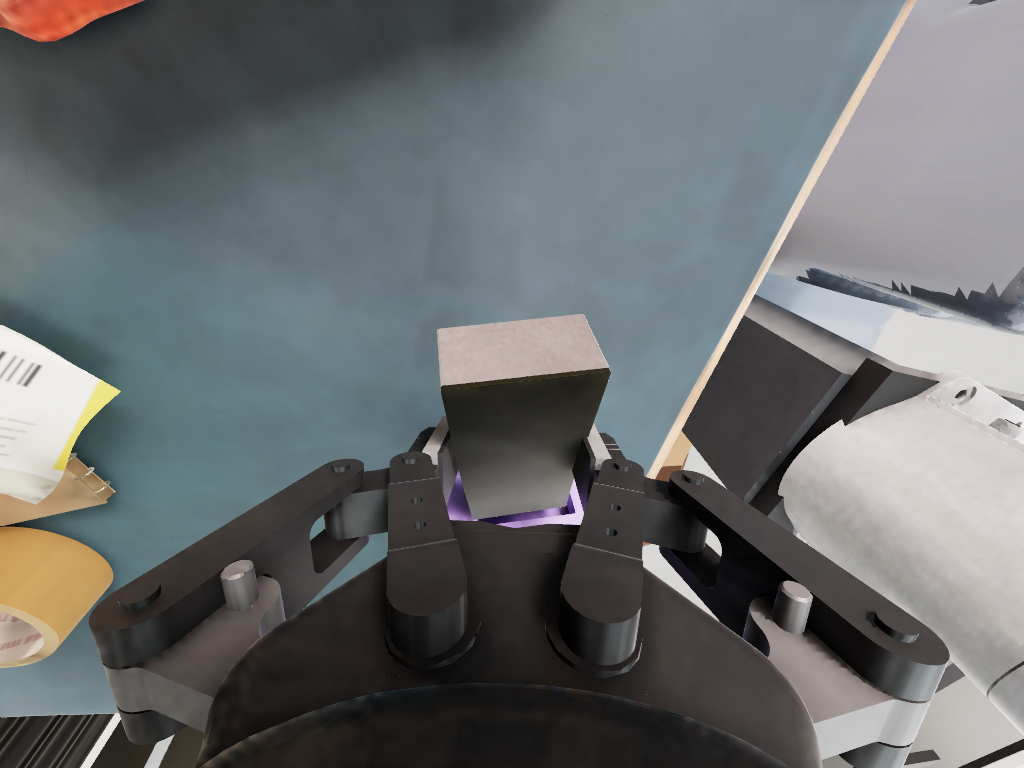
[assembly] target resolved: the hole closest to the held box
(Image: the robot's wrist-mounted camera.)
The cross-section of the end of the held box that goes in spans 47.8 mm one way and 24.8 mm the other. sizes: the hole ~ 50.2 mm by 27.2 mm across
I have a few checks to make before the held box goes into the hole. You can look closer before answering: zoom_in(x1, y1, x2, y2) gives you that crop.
zoom_in(370, 270, 660, 560)
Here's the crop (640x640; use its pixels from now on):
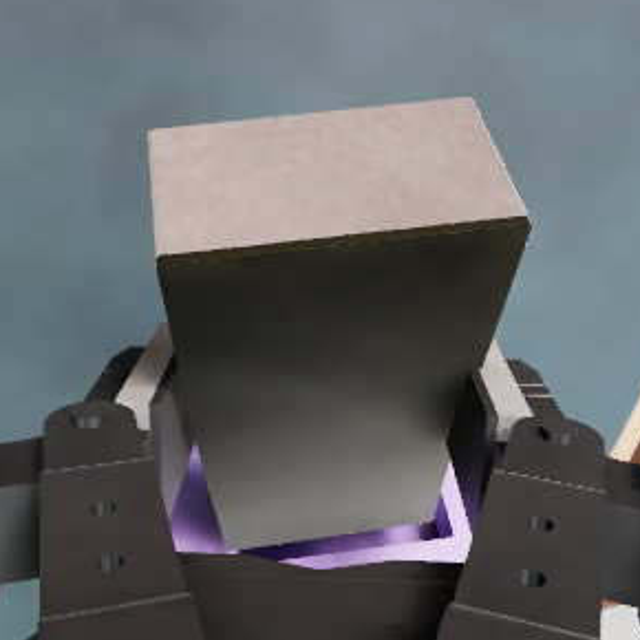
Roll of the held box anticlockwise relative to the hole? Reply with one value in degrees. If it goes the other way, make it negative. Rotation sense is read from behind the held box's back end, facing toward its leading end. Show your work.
Across its leading end, its midline runs from (222, 498) to (420, 471)
Matched to the hole, that would run from (222, 497) to (421, 472)
So it's rolled about 1° anticlockwise
=> +1
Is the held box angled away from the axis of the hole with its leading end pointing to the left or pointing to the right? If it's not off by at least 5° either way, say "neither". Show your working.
Leading end at (322, 484)
50 mm back along its center line: (325, 386)
If it were straight, that would be at (321, 386)
The difference has a component of 4.8 px to the right
At about 5.28 px/mm, that's 4.8 / 5.28 = 0.9 mm
Its back end leans asin(0.9 / 50) = 1° that way, so its leading end points to the left
=> neither
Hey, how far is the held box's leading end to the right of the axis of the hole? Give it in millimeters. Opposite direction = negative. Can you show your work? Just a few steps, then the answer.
Leading end at (322, 484), hole at (337, 494)
Gap along the axis ≈ 1.4 mm
Pushed straight in, it lands at (322, 487)
Its miss has a component of 14.6 px to the left
Scale that way ≈ 4.2 px/mm
Offset = 14.6 / 4.2 = 3.5 mm
=> -3.5
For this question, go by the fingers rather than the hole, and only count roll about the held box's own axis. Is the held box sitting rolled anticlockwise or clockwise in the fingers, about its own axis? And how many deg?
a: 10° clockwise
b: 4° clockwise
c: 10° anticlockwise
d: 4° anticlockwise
c
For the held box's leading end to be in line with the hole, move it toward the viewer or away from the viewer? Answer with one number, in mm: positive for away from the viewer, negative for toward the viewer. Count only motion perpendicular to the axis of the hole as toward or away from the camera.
-1.7
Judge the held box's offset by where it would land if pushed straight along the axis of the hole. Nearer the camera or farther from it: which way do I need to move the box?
Nearer the camera.
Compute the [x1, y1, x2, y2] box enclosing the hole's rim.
[227, 428, 454, 566]
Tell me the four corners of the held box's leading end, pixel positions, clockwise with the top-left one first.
(218, 449), (409, 423), (432, 521), (227, 551)
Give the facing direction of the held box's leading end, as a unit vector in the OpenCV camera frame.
[0.00, 0.60, 0.80]
